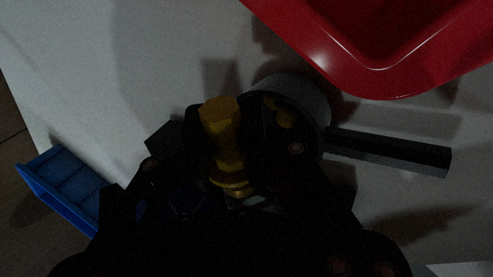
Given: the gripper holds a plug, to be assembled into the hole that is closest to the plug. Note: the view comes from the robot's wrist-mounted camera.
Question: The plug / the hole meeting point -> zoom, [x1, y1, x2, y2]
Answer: [120, 67, 330, 277]
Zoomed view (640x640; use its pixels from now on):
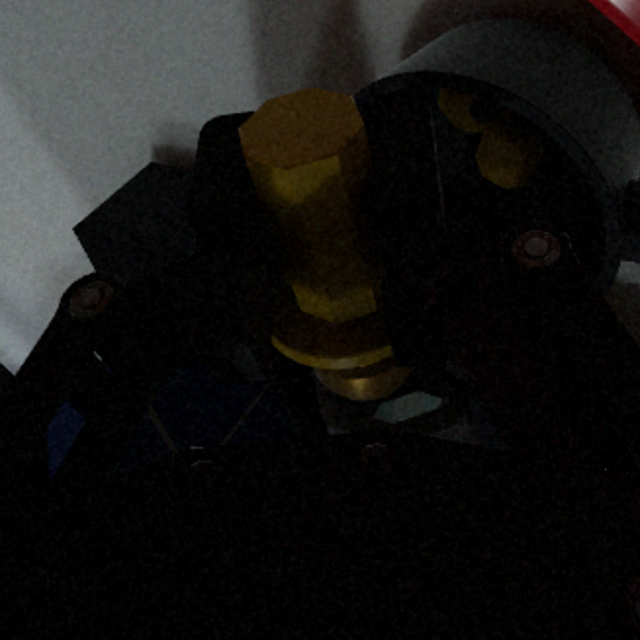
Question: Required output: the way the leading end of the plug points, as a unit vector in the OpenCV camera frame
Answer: [0.15, 0.70, 0.70]
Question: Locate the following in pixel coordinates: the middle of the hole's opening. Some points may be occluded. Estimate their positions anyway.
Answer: (397, 370)
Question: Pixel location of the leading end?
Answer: (369, 363)
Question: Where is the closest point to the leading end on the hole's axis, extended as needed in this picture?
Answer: (393, 355)
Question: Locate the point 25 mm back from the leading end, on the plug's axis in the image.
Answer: (341, 267)
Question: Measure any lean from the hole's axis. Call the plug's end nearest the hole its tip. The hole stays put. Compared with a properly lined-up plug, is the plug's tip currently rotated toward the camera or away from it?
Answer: The tip is rotated 6° away from the camera.
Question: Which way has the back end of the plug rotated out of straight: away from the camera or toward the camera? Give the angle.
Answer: Toward the camera, 6°
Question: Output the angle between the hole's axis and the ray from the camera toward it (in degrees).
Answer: 41
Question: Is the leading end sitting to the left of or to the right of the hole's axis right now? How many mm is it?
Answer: 4.4 mm left
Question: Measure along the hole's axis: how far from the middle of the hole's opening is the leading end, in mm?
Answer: 3.9 mm
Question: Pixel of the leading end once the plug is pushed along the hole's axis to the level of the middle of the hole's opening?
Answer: (373, 378)
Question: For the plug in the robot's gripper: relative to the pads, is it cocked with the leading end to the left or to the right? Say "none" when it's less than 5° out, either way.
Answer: none
